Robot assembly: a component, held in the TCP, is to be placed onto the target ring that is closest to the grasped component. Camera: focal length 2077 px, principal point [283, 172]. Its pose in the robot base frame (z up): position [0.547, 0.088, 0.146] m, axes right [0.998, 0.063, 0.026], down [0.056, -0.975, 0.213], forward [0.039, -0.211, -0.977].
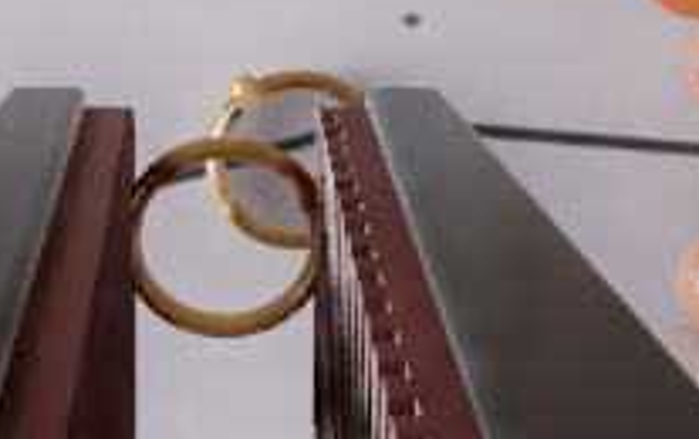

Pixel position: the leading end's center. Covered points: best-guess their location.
[231, 228]
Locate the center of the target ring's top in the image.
[294, 158]
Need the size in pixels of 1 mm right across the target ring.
14.6
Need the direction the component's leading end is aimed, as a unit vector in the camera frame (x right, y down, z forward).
[-0.03, -0.33, 0.94]
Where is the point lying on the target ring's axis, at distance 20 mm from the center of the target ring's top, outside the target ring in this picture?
[304, 228]
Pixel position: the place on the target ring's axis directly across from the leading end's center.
[303, 221]
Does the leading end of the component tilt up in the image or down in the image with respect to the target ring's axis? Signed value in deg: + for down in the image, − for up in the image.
-7
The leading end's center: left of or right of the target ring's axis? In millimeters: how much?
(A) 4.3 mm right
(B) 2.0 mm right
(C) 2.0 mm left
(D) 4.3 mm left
D
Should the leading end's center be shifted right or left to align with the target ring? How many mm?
4.3 mm right
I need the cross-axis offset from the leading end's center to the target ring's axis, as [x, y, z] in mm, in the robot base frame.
[4.3, 0.7, 0.0]
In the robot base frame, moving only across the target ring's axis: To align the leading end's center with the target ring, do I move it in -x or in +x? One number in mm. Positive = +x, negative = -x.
+4.3
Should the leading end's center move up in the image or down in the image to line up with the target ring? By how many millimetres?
0.4 mm up
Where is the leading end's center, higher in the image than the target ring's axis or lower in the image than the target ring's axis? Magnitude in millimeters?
0.4 mm lower
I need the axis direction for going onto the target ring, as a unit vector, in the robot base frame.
[0.00, 0.00, -1.00]
